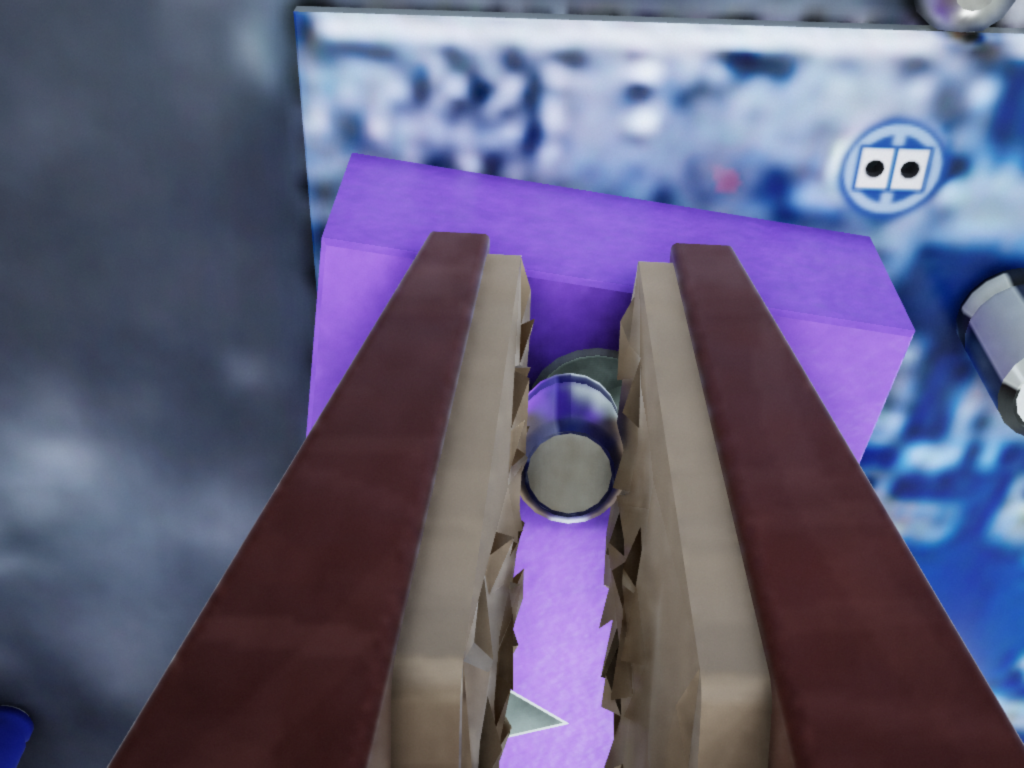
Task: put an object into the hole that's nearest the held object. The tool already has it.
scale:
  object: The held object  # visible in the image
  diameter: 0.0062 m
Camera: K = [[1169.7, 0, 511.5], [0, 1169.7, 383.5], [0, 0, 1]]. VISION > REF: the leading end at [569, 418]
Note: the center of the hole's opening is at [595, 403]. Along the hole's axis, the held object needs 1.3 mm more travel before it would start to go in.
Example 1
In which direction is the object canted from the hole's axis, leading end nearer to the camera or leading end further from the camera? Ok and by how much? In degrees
Further, 20°

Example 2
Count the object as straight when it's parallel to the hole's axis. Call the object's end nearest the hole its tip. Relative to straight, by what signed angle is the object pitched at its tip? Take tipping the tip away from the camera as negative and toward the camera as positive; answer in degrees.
-20°

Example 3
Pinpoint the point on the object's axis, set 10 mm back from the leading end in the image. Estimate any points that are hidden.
[569, 468]

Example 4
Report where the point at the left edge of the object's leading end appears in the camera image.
[520, 420]

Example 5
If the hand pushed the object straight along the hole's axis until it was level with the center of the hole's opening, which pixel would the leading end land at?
[568, 406]

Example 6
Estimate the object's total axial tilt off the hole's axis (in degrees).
20°
